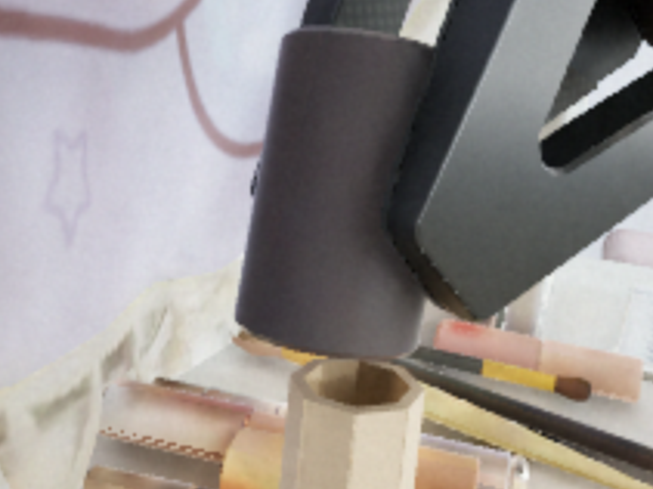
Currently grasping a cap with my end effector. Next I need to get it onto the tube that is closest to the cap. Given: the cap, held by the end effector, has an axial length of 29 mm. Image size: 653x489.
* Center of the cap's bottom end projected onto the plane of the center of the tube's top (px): (320, 392)
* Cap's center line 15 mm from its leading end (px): (350, 186)
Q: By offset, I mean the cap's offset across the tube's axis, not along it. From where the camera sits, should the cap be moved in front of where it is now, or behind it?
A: behind
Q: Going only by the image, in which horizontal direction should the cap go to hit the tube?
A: Rightward
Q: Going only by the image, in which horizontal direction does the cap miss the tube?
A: Leftward
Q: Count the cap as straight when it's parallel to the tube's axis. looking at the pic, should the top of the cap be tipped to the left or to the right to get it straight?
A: left
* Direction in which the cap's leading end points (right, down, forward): [-0.16, 0.99, -0.03]
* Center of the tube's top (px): (357, 382)
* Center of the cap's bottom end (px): (326, 334)
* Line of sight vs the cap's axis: 77.2°
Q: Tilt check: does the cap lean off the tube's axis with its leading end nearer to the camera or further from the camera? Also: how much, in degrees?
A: 7.6° nearer
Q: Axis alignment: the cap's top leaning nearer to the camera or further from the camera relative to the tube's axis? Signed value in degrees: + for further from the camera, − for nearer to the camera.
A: +7.6
